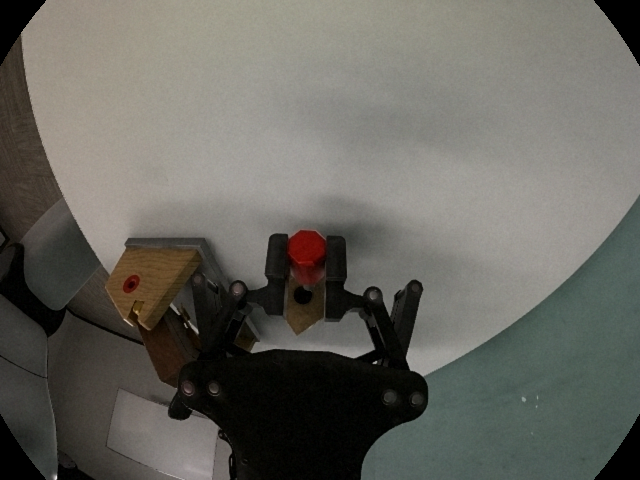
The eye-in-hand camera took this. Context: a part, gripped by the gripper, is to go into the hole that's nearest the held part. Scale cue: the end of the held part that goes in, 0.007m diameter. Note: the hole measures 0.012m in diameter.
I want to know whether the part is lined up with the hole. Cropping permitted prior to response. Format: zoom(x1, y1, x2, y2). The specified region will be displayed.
zoom(260, 240, 360, 340)
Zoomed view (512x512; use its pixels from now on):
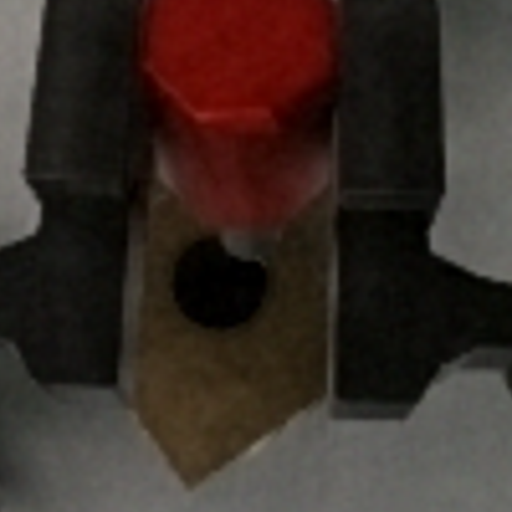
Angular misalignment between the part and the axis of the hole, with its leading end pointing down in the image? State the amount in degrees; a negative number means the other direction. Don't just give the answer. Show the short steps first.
Leading end at [250, 235]
50 mm back along its center line: [240, 54]
If it were straight, that would be at [188, 150]
The difference has a component of 97.8 px up in the image
At about 12.18 px/mm, that's 97.8 / 12.18 = 8.0 mm
Its rear end leans asin(8.0 / 50) = 9° that way, so its leading end points down in the image
So: 9
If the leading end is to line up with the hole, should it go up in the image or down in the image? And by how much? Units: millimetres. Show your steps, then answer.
Leading end at [250, 235], hole at [218, 282]
Gap along the axis ≈ 12.0 mm
Pushed straight in, it lands at [260, 248]
Its miss has a component of 34.0 px up in the image
Scale that way ≈ 7.86 px/mm
Offset = 34.0 / 7.86 = 4.3 mm
So: 4.3 mm down
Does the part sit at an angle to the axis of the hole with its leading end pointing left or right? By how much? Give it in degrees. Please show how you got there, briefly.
Leading end at [250, 235]
50 mm back along its center line: [240, 54]
If it were straight, that would be at [188, 150]
The difference has a component of 49.1 px right
At about 12.44 px/mm, that's 49.1 / 12.44 = 3.9 mm
Its rear end leans asin(3.9 / 50) = 4° that way, so its leading end points left
So: 4 degrees left
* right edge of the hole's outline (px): [266, 282]
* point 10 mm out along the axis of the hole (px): [208, 274]
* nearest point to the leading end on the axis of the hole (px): [206, 272]
